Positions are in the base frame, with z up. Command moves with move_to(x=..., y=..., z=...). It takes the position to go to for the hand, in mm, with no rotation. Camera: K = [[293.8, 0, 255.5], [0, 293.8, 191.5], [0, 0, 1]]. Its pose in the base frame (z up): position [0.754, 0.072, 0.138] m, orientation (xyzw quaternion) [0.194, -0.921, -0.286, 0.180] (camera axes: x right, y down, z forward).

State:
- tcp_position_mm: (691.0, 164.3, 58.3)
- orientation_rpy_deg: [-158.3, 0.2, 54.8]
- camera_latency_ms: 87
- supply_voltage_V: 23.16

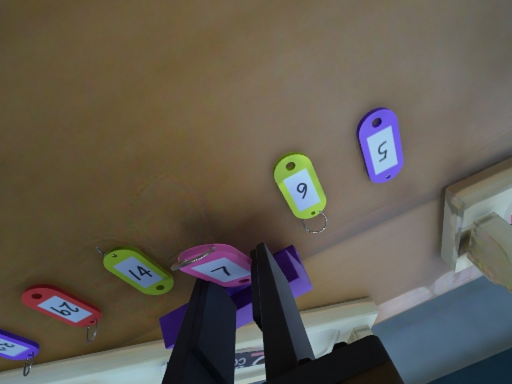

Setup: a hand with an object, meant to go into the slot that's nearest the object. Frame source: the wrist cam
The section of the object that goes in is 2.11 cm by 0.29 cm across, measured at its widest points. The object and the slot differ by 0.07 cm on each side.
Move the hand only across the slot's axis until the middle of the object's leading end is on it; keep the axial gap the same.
move_to(x=694.4, y=168.1, z=56.9)

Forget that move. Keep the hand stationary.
move_to(x=691.0, y=164.3, z=58.3)
